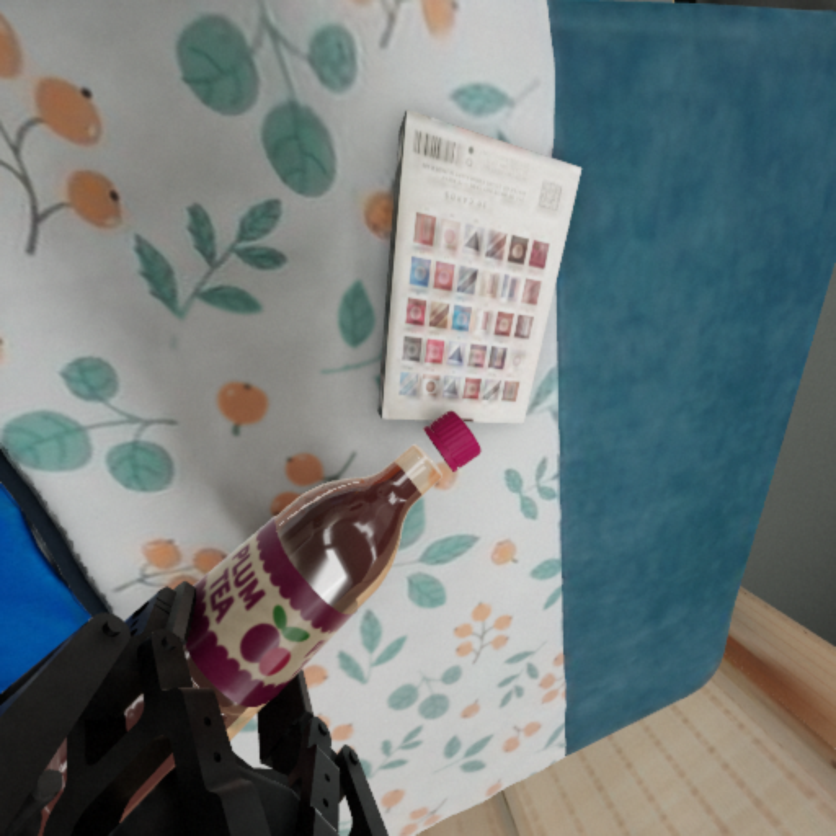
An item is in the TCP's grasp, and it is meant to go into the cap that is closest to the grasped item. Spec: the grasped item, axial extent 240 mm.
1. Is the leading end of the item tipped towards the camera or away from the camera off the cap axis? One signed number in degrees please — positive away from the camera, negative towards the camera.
13

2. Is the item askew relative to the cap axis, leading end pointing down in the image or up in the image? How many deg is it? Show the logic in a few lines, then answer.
Leading end at (427, 460)
50 mm back along its center line: (361, 522)
If it were straight, that would be at (357, 510)
The difference has a component of 11.0 px down in the image
At about 1.8 px/mm, that's 11.0 / 1.8 = 6.1 mm
Its rear end leans asin(6.1 / 50) = 7° that way, so its leading end points up in the image
=> 7° up

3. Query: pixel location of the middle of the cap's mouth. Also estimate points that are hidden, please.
(438, 450)

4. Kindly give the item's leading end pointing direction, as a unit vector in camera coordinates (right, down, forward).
[0.73, -0.63, 0.25]

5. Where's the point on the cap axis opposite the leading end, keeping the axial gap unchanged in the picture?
(426, 458)
